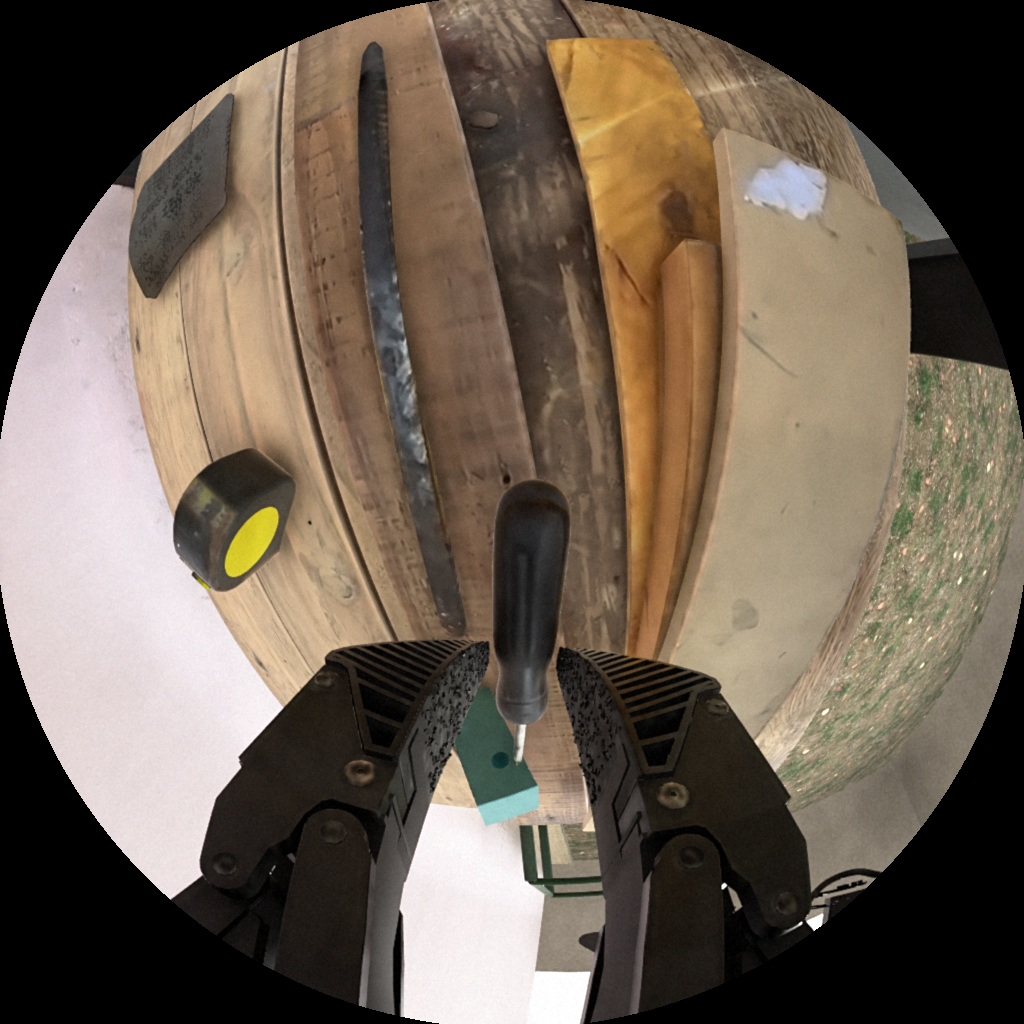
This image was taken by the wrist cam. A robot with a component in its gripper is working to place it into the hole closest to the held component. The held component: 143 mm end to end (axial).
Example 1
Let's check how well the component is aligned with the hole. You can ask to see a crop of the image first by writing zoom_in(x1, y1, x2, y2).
zoom_in(460, 720, 560, 820)
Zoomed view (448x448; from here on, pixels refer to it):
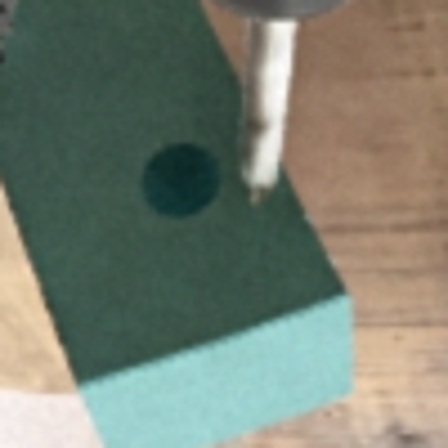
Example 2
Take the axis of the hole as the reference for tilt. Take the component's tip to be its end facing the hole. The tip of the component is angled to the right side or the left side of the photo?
It is angled to the left side.
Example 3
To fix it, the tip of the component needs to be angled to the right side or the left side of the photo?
It needs to be angled to the right side.
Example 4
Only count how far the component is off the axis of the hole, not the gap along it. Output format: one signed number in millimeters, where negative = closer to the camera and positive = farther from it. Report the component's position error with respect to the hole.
-5
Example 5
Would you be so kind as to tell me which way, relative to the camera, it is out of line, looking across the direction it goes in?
Toward the camera
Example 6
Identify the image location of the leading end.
[256, 201]
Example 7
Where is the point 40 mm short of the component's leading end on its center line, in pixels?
[273, 24]
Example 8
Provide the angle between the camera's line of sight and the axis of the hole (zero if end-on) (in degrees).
28°
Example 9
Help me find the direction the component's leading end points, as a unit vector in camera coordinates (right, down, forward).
[-0.03, 0.91, 0.41]
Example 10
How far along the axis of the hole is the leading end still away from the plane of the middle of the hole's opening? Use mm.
1 mm
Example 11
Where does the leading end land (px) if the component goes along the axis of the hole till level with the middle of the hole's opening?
[256, 204]
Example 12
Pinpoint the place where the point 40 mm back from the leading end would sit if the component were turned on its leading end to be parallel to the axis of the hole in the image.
[232, 15]
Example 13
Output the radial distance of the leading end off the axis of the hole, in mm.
9 mm
